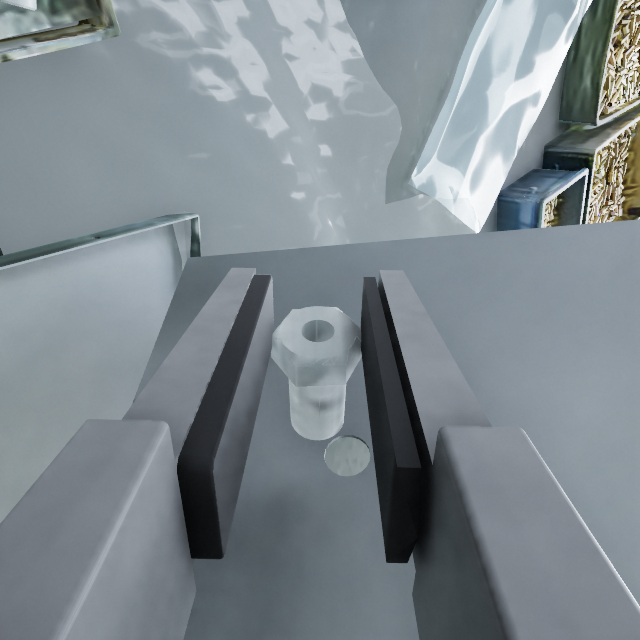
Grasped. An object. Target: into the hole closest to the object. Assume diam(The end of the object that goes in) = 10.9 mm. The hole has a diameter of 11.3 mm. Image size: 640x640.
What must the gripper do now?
Tilt the object's back end 7° to the left, pivoting on its leading end. Move the object 5.4 mm to the right and 3.9 mm further from the camera. Then push it straight in.

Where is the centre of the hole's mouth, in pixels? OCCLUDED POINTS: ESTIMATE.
[347, 455]

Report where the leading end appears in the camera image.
[317, 419]

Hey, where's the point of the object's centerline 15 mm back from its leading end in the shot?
[317, 370]

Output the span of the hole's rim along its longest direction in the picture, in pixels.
46 px

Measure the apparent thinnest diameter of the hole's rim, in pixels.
41 px

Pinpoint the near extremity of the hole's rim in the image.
[351, 476]

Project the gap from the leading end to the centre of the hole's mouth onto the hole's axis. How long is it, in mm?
22.0 mm

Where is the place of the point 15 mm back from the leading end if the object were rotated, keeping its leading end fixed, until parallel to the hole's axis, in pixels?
[308, 373]

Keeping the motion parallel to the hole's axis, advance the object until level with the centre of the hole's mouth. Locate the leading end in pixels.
[327, 473]
